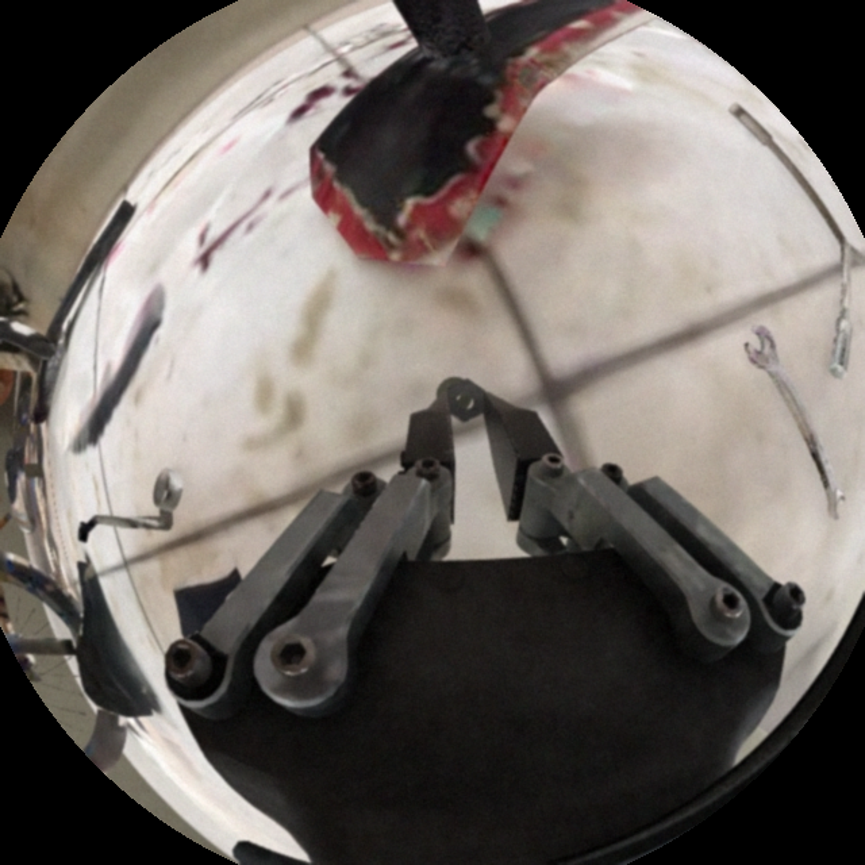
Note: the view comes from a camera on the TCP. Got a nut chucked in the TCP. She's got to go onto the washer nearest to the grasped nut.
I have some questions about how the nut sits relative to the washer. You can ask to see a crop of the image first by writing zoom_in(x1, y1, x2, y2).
zoom_in(390, 340, 530, 480)
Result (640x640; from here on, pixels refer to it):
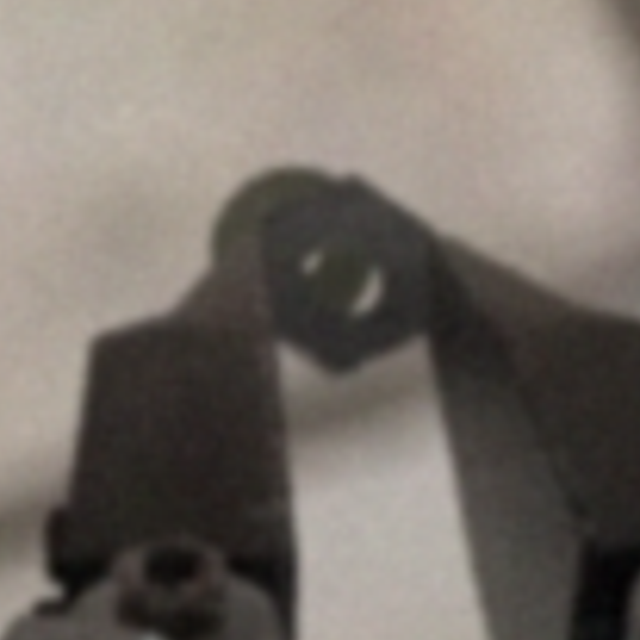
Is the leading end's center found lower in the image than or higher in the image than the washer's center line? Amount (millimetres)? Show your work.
Leading end at [339, 284], washer at [291, 248]
Gap along the axis ≈ 6.9 mm
Pushed straight on, it lands at [350, 292]
Its miss has a component of 45.2 px down in the image
Scale that way ≈ 10.59 px/mm
Offset = 45.2 / 10.59 = 4.3 mm
Answer: 4.3 mm lower
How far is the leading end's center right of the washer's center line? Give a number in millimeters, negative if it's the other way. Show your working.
Leading end at [339, 284], washer at [291, 248]
Gap along the axis ≈ 6.9 mm
Pushed straight on, it lands at [350, 292]
Its miss has a component of 58.6 px right
Scale that way ≈ 10.54 px/mm
Offset = 58.6 / 10.54 = 5.6 mm
Answer: 5.6
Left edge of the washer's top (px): [208, 251]
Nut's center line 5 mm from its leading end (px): [344, 276]
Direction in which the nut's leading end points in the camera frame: [0.01, 0.05, 1.00]
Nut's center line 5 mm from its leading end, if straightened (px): [331, 278]
